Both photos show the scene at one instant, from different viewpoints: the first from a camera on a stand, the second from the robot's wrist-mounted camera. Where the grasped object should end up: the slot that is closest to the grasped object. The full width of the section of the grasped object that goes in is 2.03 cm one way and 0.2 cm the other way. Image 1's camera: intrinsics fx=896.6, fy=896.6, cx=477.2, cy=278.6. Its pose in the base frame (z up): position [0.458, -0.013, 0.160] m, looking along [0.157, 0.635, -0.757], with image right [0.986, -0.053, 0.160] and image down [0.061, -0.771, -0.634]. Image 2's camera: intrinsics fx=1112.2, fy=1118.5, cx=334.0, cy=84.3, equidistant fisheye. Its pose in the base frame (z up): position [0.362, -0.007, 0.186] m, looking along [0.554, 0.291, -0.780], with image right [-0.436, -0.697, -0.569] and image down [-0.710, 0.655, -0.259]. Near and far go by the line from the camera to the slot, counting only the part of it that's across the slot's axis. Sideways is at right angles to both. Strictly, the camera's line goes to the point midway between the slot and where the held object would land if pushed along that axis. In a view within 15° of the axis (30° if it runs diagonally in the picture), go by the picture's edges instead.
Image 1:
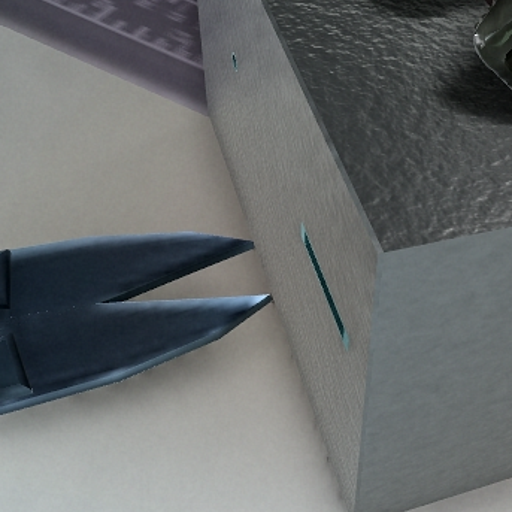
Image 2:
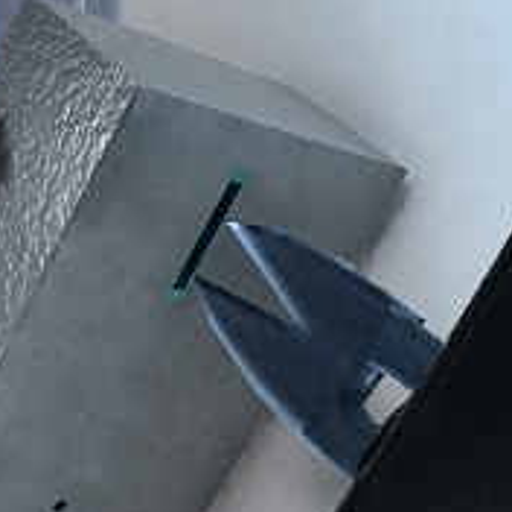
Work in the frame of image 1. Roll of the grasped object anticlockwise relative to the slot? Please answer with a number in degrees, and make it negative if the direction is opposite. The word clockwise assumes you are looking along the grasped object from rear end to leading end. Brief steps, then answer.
Across its leading end, its midline runs from [252, 241] to [272, 302]
Matched to the slot, that would run from [252, 244] to [272, 299]
So it's rolled about 7° clockwise
Final answer: -7
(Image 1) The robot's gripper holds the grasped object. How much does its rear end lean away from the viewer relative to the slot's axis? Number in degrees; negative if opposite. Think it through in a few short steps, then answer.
Leading end at [262, 270]
30 mm back along its center line: [40, 320]
If it were straight, that would be at [38, 315]
The difference has a component of 0.5 px away from the viewer
At about 0.69 px/mm, that's 0.5 / 0.69 = 0.7 mm
Its rear end leans asin(0.7 / 30) = 1° that way, so its leading end points toward the viewer
Final answer: 1
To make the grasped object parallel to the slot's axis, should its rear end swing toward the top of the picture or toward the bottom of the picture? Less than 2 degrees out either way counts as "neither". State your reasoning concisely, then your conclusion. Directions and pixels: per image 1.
Leading end at [262, 270]
30 mm back along its center line: [40, 320]
If it were straight, that would be at [38, 315]
The difference has a component of 5.1 px toward the bottom of the picture
At about 7.48 px/mm, that's 5.1 / 7.48 = 0.7 mm
Its rear end leans asin(0.7 / 30) = 1° that way, so its leading end points toward the top of the picture
Final answer: neither
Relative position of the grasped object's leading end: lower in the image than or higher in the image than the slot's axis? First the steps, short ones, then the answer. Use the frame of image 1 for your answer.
Leading end at [262, 270], slot at [323, 283]
Gap along the axis ≈ 10.2 mm
Pushed straight in, it lands at [330, 257]
Its miss has a component of 24.6 px toward the top of the picture
Scale that way ≈ 6.48 px/mm
Offset = 24.6 / 6.48 = 3.8 mm
Final answer: higher
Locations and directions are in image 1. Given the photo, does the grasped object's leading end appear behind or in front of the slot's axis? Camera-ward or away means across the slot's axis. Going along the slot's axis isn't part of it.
in front
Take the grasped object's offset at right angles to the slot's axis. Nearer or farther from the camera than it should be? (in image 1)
nearer
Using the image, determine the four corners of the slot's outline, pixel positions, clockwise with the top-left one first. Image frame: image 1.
[304, 230], [344, 328], [343, 341], [304, 243]
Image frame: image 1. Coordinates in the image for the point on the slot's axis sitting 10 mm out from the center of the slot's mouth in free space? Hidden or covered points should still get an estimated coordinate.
[260, 297]
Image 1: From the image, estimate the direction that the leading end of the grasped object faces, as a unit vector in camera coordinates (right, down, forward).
[0.91, -0.23, 0.34]
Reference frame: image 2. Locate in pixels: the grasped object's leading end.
[213, 248]
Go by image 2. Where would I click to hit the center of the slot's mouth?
[206, 236]
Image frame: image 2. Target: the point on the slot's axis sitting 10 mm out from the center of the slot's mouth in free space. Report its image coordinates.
[242, 269]
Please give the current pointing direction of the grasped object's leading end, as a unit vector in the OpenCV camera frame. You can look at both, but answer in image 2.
[-0.67, -0.45, 0.59]
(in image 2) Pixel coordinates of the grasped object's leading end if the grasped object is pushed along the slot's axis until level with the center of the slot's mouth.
[176, 214]
